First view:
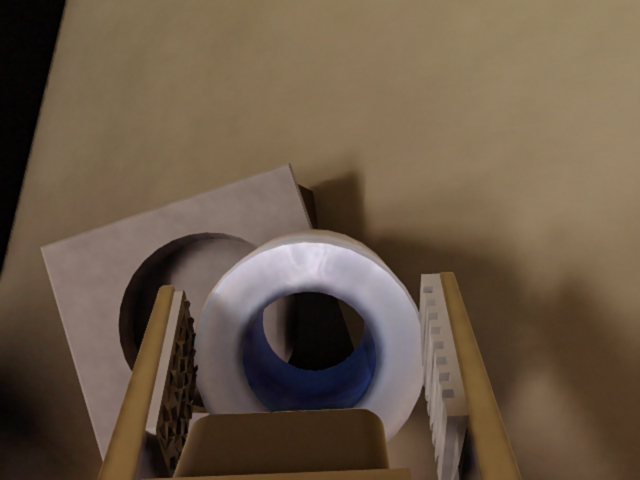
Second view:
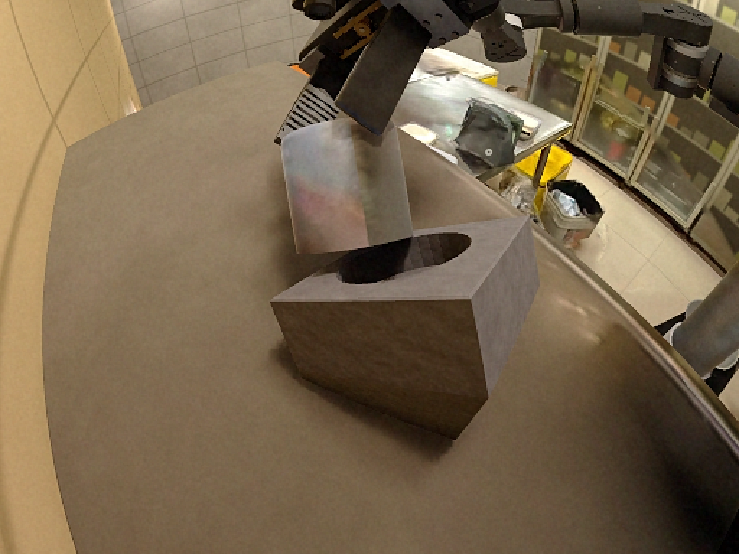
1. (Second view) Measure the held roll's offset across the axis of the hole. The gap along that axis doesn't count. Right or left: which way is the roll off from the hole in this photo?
It's off to the left.
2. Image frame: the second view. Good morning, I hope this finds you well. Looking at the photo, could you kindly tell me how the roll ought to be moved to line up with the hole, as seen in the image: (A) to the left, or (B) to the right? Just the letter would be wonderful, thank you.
B
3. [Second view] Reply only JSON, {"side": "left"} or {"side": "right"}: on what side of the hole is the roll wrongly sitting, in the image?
{"side": "left"}
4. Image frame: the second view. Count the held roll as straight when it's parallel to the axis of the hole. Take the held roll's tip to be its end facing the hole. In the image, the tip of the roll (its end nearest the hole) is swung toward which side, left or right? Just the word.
left
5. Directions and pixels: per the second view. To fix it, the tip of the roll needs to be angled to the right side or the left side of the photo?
It needs to be angled to the right side.
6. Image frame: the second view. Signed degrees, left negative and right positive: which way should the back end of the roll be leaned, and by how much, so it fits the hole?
-8°
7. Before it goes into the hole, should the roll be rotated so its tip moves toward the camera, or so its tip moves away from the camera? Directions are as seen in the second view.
It should be rotated so its tip moves away from the camera.
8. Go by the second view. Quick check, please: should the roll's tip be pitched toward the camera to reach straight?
No
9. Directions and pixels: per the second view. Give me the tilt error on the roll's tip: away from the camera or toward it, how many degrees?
Toward the camera, 6°
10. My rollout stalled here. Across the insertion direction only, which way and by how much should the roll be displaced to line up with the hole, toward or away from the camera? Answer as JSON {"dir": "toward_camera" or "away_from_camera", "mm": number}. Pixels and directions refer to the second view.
{"dir": "toward_camera", "mm": 27.9}
